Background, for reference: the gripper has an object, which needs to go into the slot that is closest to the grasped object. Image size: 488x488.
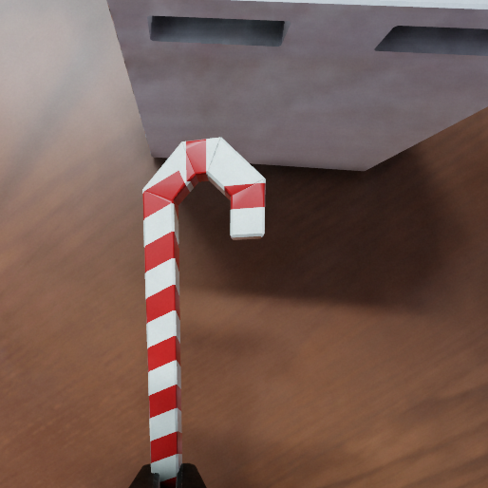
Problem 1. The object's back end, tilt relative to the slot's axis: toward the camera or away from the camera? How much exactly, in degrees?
1° toward

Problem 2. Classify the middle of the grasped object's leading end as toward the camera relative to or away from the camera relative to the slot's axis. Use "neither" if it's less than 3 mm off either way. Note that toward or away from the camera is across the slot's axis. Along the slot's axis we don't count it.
neither

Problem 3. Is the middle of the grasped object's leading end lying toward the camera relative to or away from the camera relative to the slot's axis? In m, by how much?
0.002 m away

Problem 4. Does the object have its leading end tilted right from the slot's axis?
no

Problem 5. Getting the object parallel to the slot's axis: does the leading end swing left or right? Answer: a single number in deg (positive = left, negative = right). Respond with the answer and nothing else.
-7

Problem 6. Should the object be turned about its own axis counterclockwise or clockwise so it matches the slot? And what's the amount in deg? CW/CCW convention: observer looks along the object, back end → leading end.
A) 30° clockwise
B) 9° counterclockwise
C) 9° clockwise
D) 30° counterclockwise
C
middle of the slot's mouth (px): [216, 31]
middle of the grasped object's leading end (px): [202, 144]
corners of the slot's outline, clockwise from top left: [146, 15], [291, 21], [280, 46], [150, 40]
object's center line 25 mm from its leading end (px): [203, 268]
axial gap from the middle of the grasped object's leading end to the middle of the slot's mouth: 0.019 m
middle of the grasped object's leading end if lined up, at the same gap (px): [204, 141]
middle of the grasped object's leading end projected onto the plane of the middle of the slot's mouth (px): [214, 37]
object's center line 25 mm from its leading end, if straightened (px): [189, 268]
